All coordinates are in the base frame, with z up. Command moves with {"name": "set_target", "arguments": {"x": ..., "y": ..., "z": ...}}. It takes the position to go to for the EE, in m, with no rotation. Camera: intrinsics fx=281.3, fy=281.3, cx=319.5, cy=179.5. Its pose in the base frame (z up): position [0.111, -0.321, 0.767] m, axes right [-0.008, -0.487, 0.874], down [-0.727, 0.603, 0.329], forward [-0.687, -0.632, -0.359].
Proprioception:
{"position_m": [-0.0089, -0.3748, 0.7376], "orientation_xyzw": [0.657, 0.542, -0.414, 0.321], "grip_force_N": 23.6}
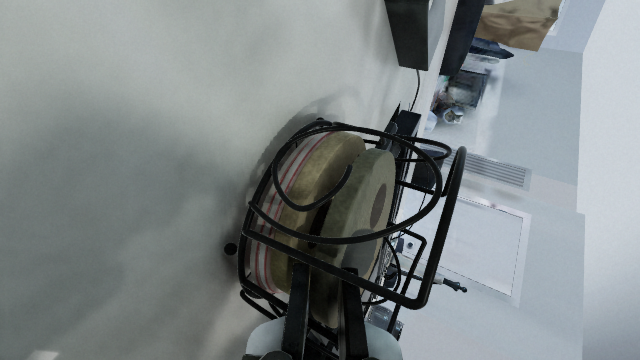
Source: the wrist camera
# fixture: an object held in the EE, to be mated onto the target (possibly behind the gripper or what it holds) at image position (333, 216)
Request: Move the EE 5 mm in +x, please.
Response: {"name": "set_target", "arguments": {"x": -0.0039, "y": -0.3748, "z": 0.7376}}
